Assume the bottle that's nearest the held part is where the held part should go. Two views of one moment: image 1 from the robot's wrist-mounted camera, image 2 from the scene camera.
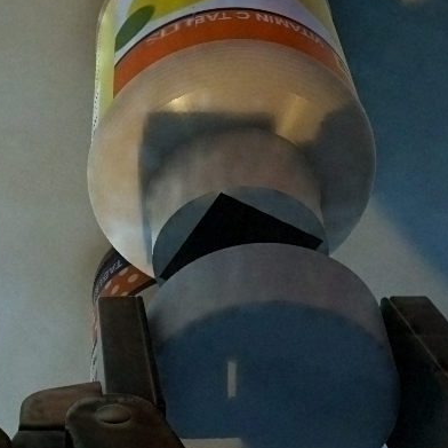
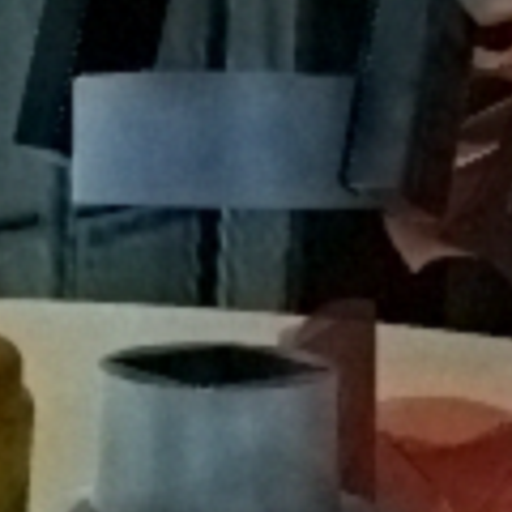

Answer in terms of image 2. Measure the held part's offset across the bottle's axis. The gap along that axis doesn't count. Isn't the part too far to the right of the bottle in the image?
Yes
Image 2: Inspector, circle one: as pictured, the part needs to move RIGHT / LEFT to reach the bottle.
Left
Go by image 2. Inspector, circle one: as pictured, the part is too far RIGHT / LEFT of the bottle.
Right
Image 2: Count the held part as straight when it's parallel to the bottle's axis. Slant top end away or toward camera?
toward
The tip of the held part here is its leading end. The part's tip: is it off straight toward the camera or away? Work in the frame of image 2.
Toward, by 4°.
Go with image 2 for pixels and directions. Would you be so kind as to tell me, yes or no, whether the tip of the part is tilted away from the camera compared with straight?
No
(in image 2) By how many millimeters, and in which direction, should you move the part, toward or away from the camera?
2.1 mm away from the camera
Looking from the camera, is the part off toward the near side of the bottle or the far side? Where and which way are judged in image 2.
Near side
